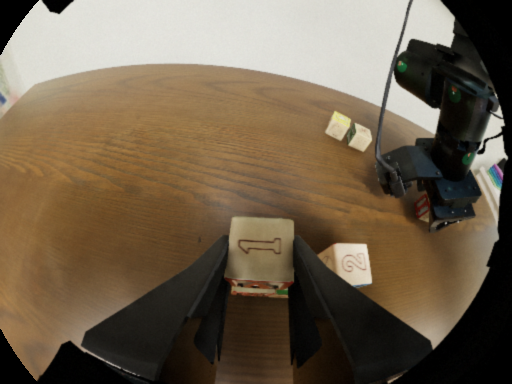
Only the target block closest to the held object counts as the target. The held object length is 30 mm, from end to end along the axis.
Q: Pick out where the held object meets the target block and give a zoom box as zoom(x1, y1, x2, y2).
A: zoom(210, 230, 310, 330)
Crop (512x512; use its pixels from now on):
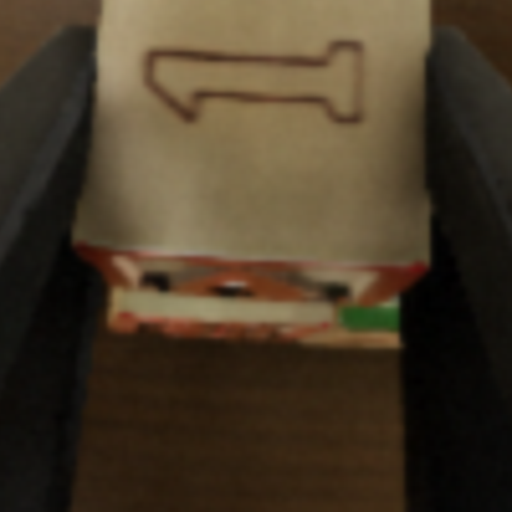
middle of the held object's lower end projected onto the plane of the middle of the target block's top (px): (216, 218)
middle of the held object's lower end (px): (256, 170)
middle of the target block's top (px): (232, 218)
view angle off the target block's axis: 14 deg
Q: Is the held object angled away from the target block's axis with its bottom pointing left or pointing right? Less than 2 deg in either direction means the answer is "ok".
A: right
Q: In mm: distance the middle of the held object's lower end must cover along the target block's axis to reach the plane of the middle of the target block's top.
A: Hard to tell from nearly end-on: roughly 27 to 43 mm. A look from the side would help.
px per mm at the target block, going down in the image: 6.8
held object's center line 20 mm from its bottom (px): (259, 122)
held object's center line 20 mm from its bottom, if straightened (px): (295, 122)
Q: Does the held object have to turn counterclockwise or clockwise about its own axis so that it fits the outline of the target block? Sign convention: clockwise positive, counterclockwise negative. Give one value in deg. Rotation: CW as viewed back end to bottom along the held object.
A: -2
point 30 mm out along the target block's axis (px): (275, 172)
